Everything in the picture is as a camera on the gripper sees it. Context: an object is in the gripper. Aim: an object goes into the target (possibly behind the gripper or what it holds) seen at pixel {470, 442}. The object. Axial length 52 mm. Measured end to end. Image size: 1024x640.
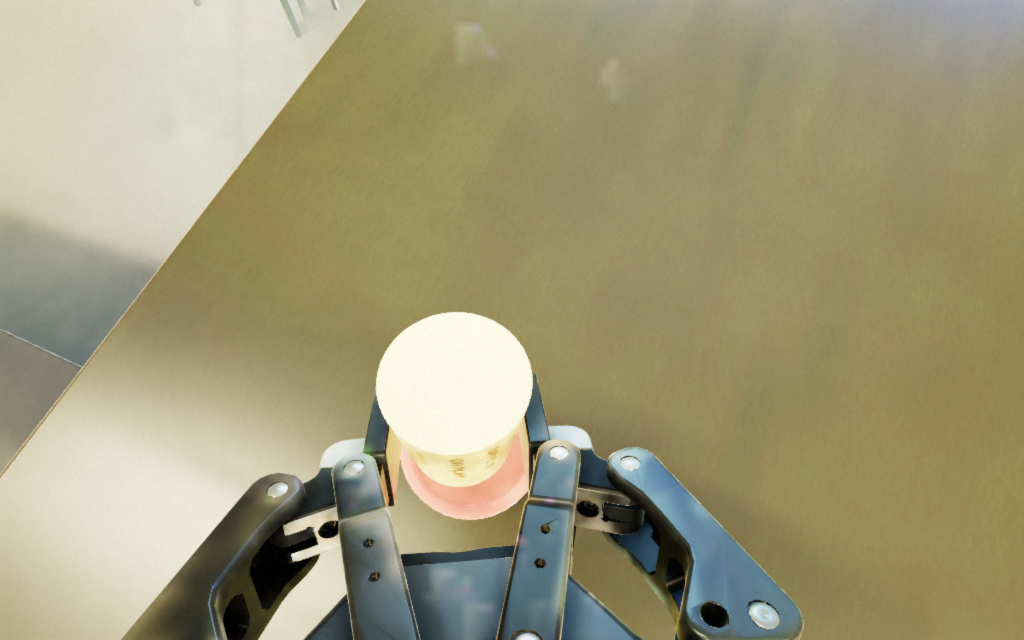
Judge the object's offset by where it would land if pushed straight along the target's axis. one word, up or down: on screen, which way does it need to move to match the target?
down
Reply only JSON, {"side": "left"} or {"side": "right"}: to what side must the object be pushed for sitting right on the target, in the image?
{"side": "right"}
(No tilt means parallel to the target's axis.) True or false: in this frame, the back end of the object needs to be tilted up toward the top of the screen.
False
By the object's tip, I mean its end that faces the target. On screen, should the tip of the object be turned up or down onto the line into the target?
up
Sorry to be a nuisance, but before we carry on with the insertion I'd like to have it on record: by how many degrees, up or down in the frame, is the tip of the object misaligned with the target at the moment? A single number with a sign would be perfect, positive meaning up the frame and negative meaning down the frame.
-7°
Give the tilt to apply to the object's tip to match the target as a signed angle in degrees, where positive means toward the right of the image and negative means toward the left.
+4°
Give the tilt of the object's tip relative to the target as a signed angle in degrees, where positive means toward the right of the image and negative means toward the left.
-4°
